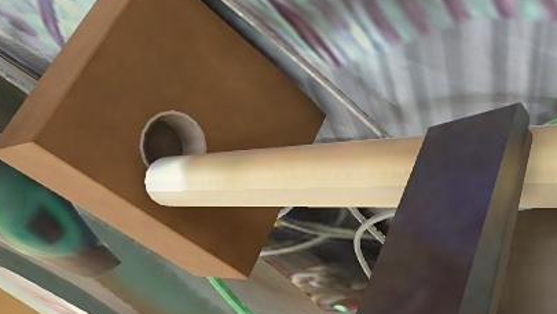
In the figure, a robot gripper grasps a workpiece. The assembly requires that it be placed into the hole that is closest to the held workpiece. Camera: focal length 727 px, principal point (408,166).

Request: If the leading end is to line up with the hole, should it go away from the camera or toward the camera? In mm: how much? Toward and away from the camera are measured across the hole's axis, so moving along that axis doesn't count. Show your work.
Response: Leading end at (166,181), hole at (174,146)
Gap along the axis ≈ 2.2 mm
Pushed straight in, it lands at (163,181)
Its miss has a component of 16.2 px toward the camera
Scale that way ≈ 2.98 px/mm
Offset = 16.2 / 2.98 = 5.4 mm
So: away, 5.4 mm

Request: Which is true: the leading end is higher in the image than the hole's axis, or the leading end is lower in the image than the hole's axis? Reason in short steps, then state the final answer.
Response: Leading end at (166,181), hole at (174,146)
Gap along the axis ≈ 2.2 mm
Pushed straight in, it lands at (163,181)
Its miss has a component of 33.1 px down in the image
Scale that way ≈ 3.24 px/mm
Offset = 33.1 / 3.24 = 10.2 mm
So: lower

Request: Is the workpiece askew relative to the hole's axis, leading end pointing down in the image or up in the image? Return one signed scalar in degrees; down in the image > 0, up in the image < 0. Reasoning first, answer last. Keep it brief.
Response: Leading end at (166,181)
50 mm back along its center line: (266,177)
If it were straight, that would be at (263,171)
The difference has a component of 6.5 px down in the image
At about 3.88 px/mm, that's 6.5 / 3.88 = 1.7 mm
Its tail end leans asin(1.7 / 50) = 2° that way, so its leading end points up in the image
So: -2
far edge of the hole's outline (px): (203,143)
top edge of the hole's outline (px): (169,113)
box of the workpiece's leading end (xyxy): [143, 156, 189, 206]
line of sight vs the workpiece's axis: 29 degrees
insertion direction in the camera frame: [-0.73, 0.07, 0.68]
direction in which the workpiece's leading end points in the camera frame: [-0.74, 0.03, 0.67]
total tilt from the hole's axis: 2 degrees
